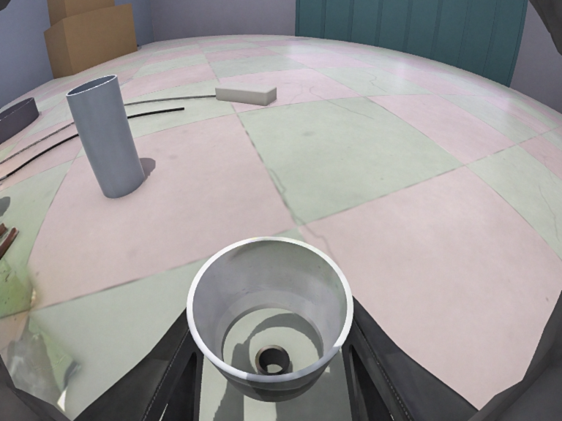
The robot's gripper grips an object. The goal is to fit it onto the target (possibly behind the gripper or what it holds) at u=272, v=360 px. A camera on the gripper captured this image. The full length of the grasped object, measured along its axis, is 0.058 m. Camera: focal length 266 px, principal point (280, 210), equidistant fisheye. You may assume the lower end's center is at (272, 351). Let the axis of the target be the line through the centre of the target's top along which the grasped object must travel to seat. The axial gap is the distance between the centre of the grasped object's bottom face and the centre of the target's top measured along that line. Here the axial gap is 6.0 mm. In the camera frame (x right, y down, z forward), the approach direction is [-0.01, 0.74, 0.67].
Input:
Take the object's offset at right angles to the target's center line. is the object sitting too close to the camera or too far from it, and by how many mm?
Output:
too far from the camera, 3.2 mm
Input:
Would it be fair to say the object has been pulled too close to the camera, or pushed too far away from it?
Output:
pushed
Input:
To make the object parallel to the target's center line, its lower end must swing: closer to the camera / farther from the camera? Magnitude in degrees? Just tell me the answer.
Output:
closer, 1°
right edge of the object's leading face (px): (325, 346)
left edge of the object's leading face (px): (219, 352)
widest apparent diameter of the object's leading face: 106 px
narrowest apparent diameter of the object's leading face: 97 px
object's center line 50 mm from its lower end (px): (270, 309)
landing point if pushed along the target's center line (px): (272, 354)
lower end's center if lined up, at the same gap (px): (272, 357)
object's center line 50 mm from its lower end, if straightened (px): (270, 308)
